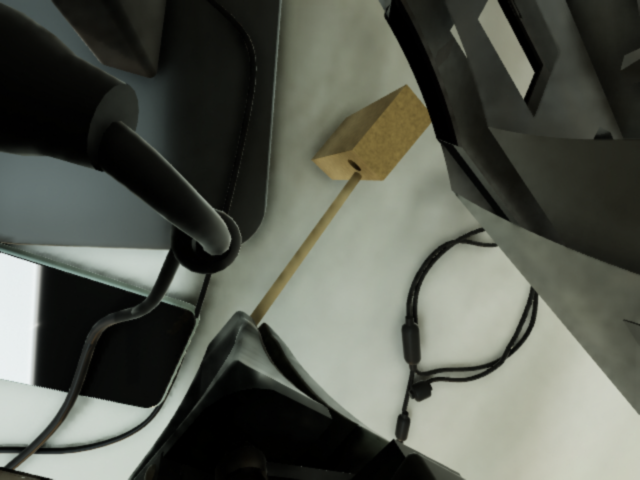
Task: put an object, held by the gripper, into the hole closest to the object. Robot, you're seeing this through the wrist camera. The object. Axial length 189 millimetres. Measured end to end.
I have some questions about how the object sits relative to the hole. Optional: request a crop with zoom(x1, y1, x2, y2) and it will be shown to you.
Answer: zoom(290, 150, 390, 250)
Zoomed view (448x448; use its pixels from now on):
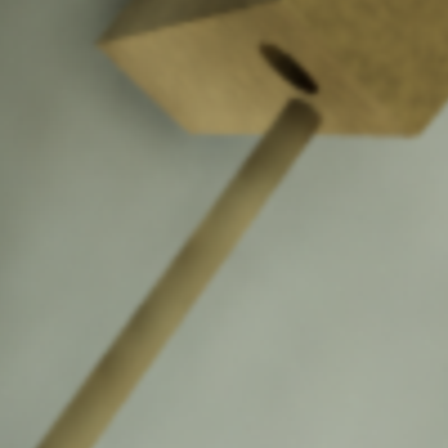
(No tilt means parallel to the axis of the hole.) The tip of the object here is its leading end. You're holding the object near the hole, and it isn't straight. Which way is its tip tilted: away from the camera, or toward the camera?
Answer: away
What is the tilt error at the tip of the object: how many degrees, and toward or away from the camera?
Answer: 10.2° away from the camera
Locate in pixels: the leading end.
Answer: (305, 112)
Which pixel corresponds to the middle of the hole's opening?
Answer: (288, 68)
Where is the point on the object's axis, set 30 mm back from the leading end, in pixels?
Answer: (142, 339)
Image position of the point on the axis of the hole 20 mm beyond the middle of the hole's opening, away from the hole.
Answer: (168, 213)
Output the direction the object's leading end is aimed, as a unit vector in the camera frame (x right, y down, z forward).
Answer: [0.57, -0.80, 0.19]
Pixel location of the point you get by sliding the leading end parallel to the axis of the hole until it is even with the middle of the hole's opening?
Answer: (324, 89)
